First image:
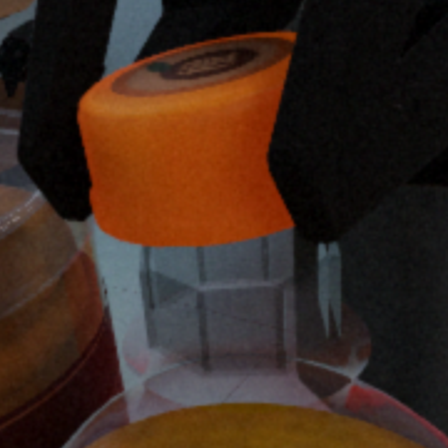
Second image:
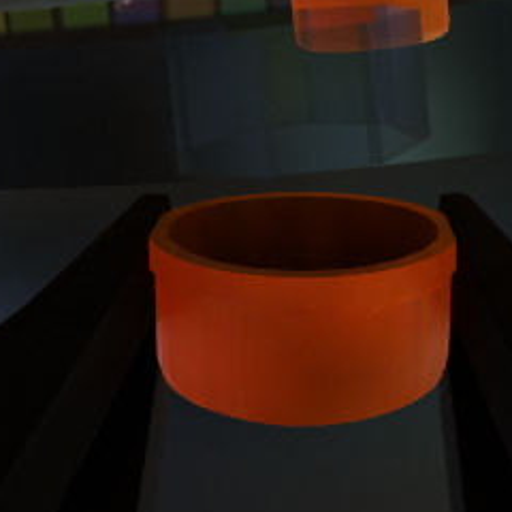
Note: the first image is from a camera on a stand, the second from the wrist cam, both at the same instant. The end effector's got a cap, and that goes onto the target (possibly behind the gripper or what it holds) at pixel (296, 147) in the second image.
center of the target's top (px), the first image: [233, 245]
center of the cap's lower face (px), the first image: [218, 191]
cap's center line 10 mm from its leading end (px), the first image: [206, 116]
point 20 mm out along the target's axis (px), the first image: [224, 104]
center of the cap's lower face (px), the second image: [303, 228]
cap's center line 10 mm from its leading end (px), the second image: [302, 318]
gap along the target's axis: 9.3 mm
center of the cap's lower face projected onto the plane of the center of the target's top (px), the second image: [294, 141]
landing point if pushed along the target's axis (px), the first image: [222, 254]

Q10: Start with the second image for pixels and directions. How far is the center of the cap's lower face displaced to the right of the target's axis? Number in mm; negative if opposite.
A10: -0.1

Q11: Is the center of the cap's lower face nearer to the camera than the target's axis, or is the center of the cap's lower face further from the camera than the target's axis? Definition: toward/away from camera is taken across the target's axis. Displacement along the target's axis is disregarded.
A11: further

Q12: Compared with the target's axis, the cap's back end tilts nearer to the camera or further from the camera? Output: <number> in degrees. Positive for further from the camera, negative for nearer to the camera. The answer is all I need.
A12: -1

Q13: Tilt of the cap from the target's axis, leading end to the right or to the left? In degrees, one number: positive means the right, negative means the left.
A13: +5
